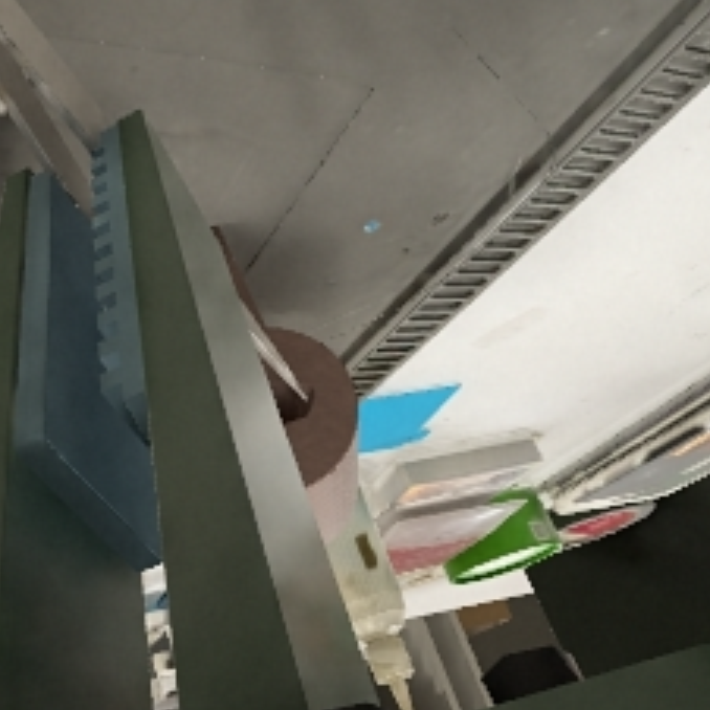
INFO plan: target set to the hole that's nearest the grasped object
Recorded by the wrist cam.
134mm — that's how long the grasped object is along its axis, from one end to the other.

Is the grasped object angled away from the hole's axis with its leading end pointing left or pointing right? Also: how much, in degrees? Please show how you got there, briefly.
Leading end at (260, 411)
50 mm back along its center line: (166, 273)
If it were straight, that would be at (227, 284)
The difference has a component of 57.3 px left
At about 6.65 px/mm, that's 57.3 / 6.65 = 8.6 mm
Its back end leans asin(8.6 / 50) = 10° that way, so its leading end points right
Answer: Right, 10°
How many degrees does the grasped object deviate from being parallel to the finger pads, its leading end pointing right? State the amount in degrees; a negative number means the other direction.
-2
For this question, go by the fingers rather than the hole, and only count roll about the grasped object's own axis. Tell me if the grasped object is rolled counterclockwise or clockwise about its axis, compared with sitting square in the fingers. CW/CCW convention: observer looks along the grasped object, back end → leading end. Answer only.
Clockwise
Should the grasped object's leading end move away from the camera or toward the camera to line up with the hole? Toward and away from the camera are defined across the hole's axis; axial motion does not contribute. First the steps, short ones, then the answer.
Leading end at (260, 411), hole at (264, 407)
Gap along the axis ≈ 10.4 mm
Pushed straight in, it lands at (265, 429)
Its miss has a component of 21.9 px toward the camera
Scale that way ≈ 4.38 px/mm
Offset = 21.9 / 4.38 = 5.0 mm
Answer: Away
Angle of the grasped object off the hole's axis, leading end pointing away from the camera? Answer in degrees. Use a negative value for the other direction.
-6
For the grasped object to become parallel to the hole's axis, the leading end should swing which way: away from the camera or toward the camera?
Away
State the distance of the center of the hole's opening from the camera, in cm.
17.6 cm
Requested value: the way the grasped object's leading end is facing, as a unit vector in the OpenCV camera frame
[0.38, 0.50, 0.78]
